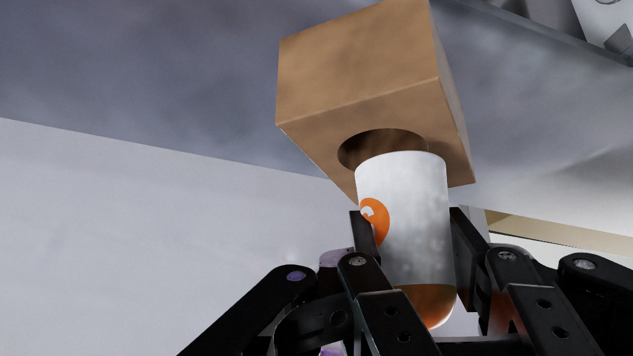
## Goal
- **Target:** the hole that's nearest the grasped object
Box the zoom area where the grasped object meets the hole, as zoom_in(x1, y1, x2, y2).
zoom_in(300, 60, 590, 350)
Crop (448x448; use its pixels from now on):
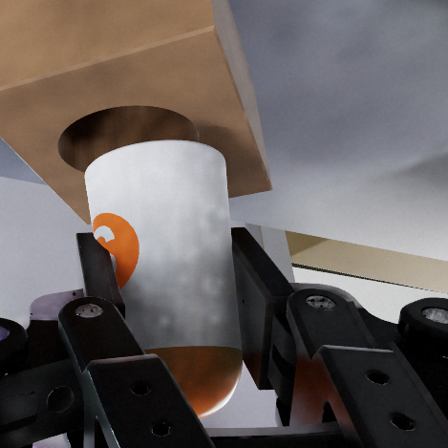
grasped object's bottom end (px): (153, 169)
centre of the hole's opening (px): (127, 144)
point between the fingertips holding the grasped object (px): (157, 267)
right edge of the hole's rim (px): (199, 138)
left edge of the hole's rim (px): (58, 151)
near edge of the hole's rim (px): (122, 106)
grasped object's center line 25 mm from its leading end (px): (164, 265)
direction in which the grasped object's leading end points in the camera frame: [-0.03, -0.92, 0.38]
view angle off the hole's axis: 59.5 degrees
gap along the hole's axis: 7.8 mm
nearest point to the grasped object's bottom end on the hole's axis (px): (129, 171)
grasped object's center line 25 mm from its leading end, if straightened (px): (162, 262)
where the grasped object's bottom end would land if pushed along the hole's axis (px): (151, 142)

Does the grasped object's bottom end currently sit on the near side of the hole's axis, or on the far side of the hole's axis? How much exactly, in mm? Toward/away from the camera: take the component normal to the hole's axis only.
0.2 mm to the near side

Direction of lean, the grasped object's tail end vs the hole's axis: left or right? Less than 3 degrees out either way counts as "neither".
neither

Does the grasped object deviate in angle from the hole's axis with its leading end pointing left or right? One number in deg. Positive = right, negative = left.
-1.0

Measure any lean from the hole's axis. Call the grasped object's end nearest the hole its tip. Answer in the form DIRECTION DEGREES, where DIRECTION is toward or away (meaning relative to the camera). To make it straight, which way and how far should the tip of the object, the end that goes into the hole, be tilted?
away 5.6

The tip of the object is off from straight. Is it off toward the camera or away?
toward

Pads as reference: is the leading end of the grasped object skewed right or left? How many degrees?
0.1 degrees left
